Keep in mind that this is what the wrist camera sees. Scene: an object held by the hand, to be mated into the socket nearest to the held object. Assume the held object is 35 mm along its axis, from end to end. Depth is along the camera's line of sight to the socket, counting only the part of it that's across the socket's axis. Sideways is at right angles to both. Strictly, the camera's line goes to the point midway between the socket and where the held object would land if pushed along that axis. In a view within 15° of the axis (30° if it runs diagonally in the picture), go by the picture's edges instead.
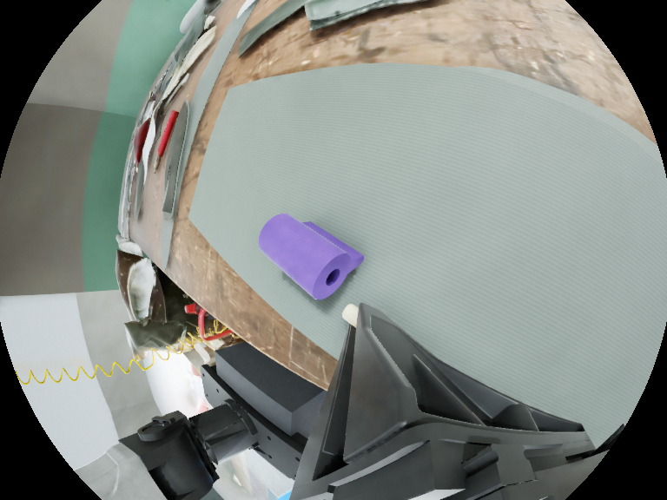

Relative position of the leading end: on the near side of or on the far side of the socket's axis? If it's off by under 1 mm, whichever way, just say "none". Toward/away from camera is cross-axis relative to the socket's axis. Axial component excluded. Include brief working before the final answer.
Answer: Leading end at [345, 309], socket at [333, 277]
Gap along the axis ≈ 13.0 mm
Pushed straight in, it lands at [326, 293]
Its miss has a component of 4.6 px to the far side
Scale that way ≈ 0.86 px/mm
Offset = 4.6 / 0.86 = 5.3 mm
Final answer: Far side
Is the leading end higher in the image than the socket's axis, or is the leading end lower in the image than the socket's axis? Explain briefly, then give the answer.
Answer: Leading end at [345, 309], socket at [333, 277]
Gap along the axis ≈ 13.0 mm
Pushed straight in, it lands at [326, 293]
Its miss has a component of 16.8 px toward the bottom of the picture
Scale that way ≈ 2.06 px/mm
Offset = 16.8 / 2.06 = 8.2 mm
Final answer: Lower
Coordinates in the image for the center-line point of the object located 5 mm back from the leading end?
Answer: [353, 315]
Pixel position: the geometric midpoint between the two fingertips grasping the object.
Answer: [367, 315]
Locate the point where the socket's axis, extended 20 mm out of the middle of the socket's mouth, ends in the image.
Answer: [365, 301]
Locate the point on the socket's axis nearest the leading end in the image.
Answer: [353, 292]
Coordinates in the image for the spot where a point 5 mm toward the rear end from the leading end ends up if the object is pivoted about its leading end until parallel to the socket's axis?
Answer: [353, 315]
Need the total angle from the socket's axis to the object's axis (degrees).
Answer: 1
